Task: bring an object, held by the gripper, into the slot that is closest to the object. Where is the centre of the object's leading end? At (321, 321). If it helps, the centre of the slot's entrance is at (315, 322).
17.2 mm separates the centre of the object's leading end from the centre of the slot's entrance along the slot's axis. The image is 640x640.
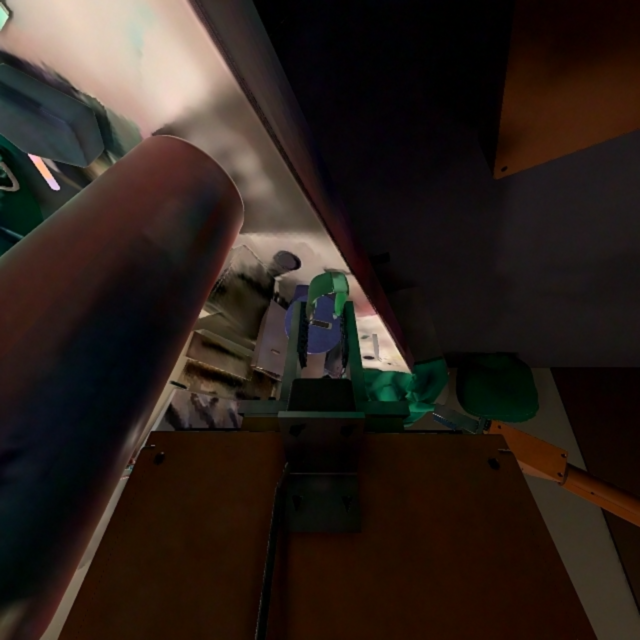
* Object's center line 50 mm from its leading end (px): (324, 311)
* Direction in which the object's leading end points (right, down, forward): [-0.02, 0.14, 0.99]
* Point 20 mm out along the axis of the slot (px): (317, 319)
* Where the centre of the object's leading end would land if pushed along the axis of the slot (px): (319, 323)
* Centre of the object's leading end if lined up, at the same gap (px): (317, 320)
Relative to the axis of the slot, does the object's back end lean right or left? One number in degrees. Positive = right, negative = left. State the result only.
-5.9
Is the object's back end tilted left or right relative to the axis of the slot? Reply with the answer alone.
Left
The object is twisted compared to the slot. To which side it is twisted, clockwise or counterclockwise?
Counterclockwise
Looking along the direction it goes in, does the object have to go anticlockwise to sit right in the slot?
No
